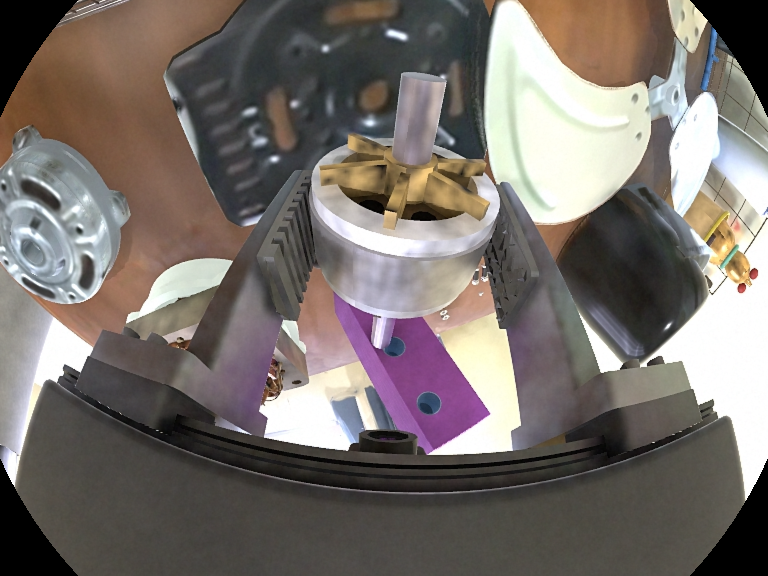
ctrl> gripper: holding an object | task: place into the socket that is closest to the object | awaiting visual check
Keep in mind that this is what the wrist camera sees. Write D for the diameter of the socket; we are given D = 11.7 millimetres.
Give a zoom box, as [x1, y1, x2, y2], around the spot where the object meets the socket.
[330, 300, 430, 400]
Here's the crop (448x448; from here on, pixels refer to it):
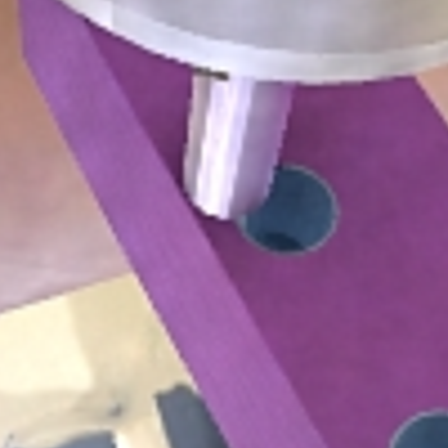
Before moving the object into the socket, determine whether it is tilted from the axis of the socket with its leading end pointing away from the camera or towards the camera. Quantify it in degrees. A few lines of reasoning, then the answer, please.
Leading end at [227, 179]
30 mm back along its center line: [252, 35]
If it were straight, that would be at [252, 18]
The difference has a component of 16.6 px towards the camera
At about 8.31 px/mm, that's 16.6 / 8.31 = 2.0 mm
Its tail end leans asin(2.0 / 30) = 4° that way, so its leading end points away from the camera
Answer: away, 4°
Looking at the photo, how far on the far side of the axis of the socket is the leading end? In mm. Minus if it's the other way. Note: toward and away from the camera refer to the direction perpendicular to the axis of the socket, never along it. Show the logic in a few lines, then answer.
Leading end at [227, 179], socket at [285, 208]
Gap along the axis ≈ 9.2 mm
Pushed straight in, it lands at [221, 218]
Its miss has a component of 21.1 px towards the camera
Scale that way ≈ 7.17 px/mm
Offset = 21.1 / 7.17 = 2.9 mm
Answer: -2.9
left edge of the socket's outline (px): [237, 199]
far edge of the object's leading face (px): [235, 141]
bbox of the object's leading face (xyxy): [184, 141, 270, 218]
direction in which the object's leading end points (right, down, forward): [-0.09, 0.60, 0.79]
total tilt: 4°
